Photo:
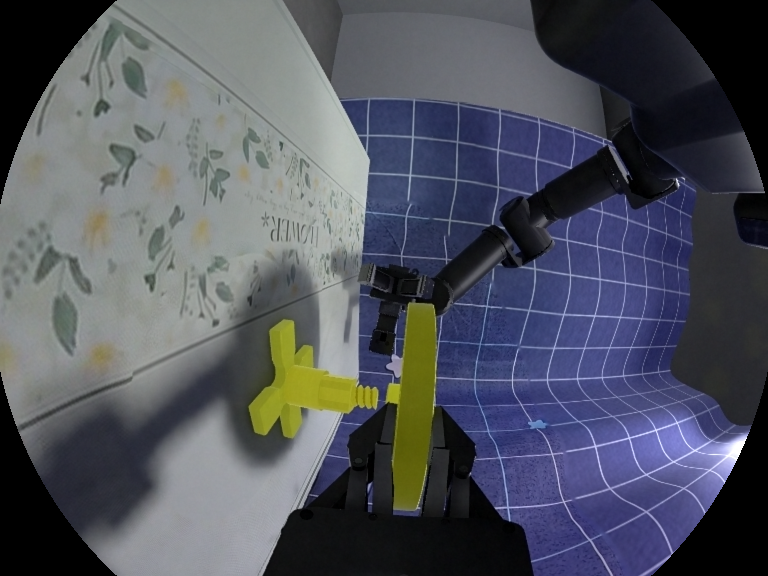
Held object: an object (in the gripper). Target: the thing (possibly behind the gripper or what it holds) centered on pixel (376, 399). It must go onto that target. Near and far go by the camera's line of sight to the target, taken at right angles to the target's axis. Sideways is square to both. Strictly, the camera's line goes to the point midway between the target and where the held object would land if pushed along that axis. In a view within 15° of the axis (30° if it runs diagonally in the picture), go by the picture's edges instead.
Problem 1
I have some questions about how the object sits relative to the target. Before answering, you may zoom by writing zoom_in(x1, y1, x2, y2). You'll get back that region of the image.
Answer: zoom_in(340, 370, 440, 470)
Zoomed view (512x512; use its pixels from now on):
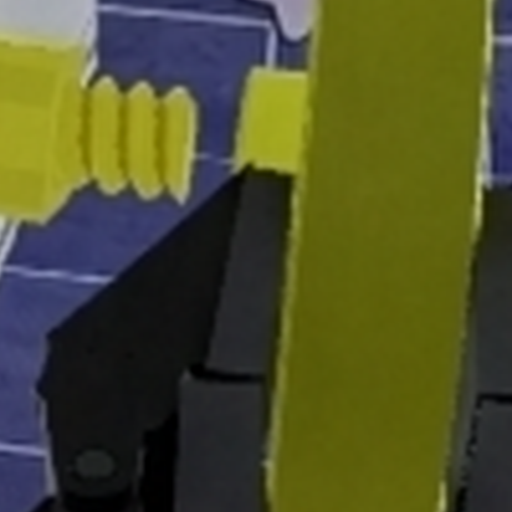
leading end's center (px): (240, 177)
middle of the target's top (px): (189, 153)
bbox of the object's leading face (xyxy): [225, 67, 253, 286]
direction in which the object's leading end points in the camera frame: [-0.99, -0.06, 0.11]
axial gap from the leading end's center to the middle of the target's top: 10.1 mm
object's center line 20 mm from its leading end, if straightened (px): (350, 188)
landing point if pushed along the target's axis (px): (185, 171)
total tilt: 1.9°
